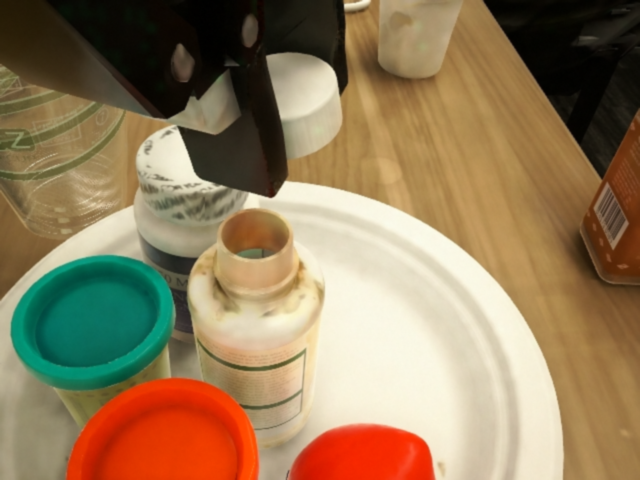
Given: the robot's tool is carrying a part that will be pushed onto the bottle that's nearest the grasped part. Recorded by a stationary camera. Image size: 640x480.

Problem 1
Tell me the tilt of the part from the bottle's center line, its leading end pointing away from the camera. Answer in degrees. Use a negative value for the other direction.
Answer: 3.8
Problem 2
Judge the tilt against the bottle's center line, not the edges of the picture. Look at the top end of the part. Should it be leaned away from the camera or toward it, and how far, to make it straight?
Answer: Away from the camera, 3.8 degrees
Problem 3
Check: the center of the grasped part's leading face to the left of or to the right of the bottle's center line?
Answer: Right
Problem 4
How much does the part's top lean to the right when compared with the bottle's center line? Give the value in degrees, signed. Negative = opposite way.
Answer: -9.8
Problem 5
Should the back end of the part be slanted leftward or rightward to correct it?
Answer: It should be slanted rightward.
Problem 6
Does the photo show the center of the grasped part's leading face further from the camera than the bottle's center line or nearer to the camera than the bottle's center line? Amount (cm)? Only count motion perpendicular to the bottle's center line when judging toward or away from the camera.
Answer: Further, 0.21 cm
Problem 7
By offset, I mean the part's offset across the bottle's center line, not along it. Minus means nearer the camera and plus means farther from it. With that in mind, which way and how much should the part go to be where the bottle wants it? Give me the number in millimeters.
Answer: -2.1 mm
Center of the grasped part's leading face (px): [286, 123]
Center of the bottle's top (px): [255, 233]
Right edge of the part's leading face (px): [342, 116]
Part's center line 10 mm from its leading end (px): [280, 89]
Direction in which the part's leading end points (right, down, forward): [0.11, 0.64, 0.76]
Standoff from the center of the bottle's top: 3.56 cm
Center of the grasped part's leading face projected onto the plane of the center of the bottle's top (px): [284, 228]
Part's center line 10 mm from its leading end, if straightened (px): [287, 87]
